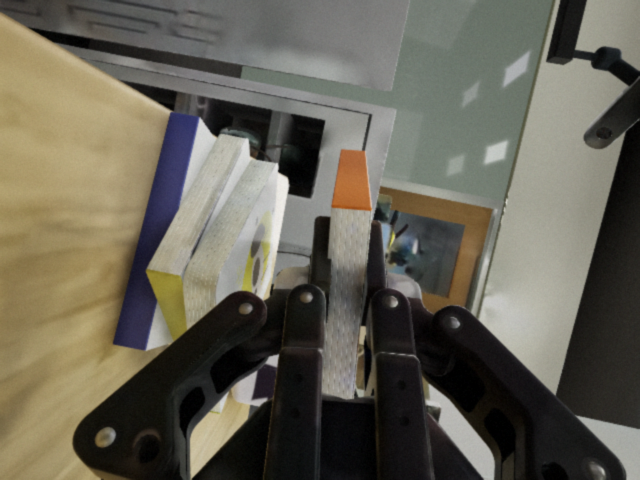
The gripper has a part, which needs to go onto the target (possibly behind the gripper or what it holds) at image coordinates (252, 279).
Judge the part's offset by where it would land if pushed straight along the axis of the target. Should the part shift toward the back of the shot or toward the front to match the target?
Toward the back
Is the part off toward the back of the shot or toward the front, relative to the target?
Toward the front
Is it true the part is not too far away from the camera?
Yes
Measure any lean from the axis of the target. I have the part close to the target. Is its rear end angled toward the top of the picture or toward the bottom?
Top
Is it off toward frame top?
Yes
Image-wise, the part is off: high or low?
High
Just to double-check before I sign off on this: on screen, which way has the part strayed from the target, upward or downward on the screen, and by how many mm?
Upward, 17 mm
